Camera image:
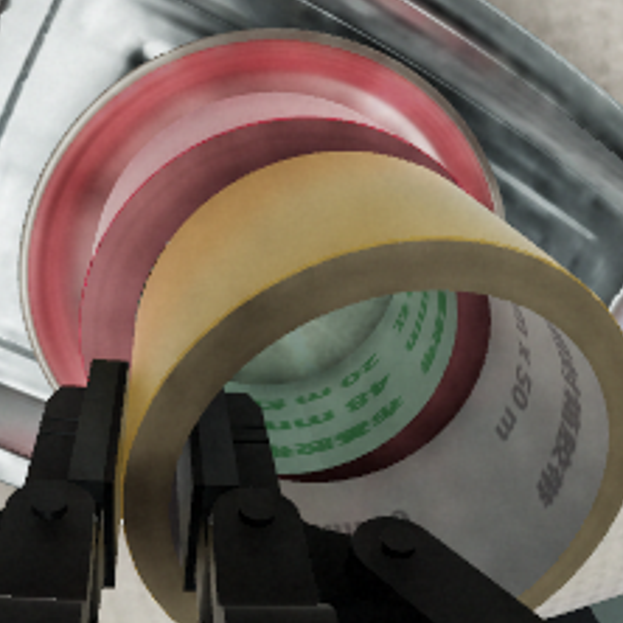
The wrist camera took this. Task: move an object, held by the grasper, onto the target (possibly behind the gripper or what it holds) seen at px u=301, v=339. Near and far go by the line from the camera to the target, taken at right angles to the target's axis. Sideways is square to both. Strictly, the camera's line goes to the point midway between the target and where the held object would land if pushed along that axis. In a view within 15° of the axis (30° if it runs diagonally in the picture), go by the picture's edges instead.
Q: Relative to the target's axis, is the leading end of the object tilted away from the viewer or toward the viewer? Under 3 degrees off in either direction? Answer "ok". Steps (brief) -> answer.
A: If it were straight, the object would be seen about 29° from end-on
It's seen about 30° from end-on
Its tail end leans 30 - 29 = 1° away from the viewer, so its leading end points toward the viewer
Answer: ok

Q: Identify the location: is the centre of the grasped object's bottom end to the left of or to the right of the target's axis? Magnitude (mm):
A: 6.1 mm right

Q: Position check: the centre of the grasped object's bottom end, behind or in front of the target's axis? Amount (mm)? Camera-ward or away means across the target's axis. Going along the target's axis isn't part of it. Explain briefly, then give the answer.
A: Leading end at (336, 349), target at (301, 339)
Gap along the axis ≈ 3.2 mm
Pushed straight on, it lands at (333, 343)
Its miss has a component of 17.1 px away from the viewer
Scale that way ≈ 3.83 px/mm
Offset = 17.1 / 3.83 = 4.5 mm
Answer: 4.5 mm behind

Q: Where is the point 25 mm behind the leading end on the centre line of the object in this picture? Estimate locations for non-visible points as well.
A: (361, 406)

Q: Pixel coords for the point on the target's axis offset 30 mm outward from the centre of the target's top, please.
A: (329, 405)

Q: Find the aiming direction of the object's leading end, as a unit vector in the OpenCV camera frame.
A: [-0.04, -0.47, 0.88]

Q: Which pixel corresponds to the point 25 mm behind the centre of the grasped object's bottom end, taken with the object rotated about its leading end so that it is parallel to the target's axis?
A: (363, 404)

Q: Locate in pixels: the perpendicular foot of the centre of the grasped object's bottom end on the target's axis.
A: (304, 345)
